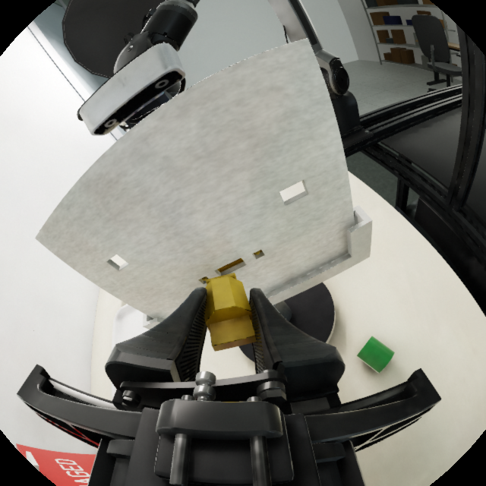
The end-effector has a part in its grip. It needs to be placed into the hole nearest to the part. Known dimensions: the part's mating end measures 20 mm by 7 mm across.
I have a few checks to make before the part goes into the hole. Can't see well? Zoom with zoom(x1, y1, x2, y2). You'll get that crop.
zoom(120, 220, 280, 380)
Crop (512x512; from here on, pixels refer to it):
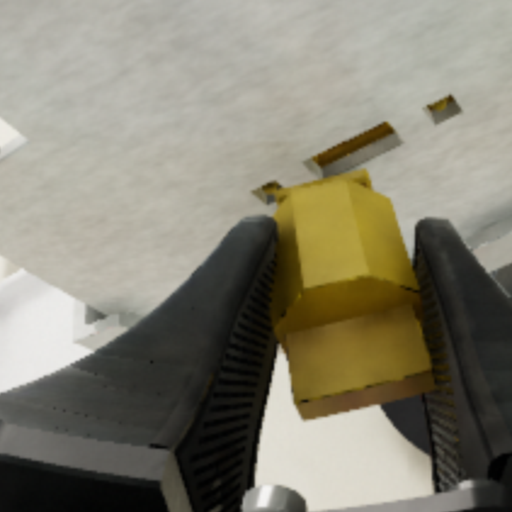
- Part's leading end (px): (323, 188)
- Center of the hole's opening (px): (353, 153)
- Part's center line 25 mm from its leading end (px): (340, 273)
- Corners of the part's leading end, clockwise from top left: (273, 187), (366, 164), (372, 190), (281, 212)
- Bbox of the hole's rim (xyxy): [303, 123, 403, 181]
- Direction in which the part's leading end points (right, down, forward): [-0.20, -0.48, 0.85]

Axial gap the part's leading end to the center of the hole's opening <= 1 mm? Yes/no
No
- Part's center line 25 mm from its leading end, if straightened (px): (340, 292)
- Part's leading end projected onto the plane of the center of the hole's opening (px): (316, 143)

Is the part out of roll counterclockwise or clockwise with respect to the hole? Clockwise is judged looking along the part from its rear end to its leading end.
Clockwise

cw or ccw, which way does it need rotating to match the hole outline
ccw

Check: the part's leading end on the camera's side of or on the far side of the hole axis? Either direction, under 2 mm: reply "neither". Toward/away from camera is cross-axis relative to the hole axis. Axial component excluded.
Camera's side

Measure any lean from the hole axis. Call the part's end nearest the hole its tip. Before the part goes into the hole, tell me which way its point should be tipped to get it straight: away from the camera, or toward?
Toward

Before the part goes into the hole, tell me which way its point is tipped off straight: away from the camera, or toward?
Away

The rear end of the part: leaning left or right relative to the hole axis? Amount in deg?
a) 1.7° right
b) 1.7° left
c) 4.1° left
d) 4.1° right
a

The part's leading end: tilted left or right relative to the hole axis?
Left

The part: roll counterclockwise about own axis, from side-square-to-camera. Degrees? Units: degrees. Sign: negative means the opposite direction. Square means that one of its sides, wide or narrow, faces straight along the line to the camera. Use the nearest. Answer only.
3.9
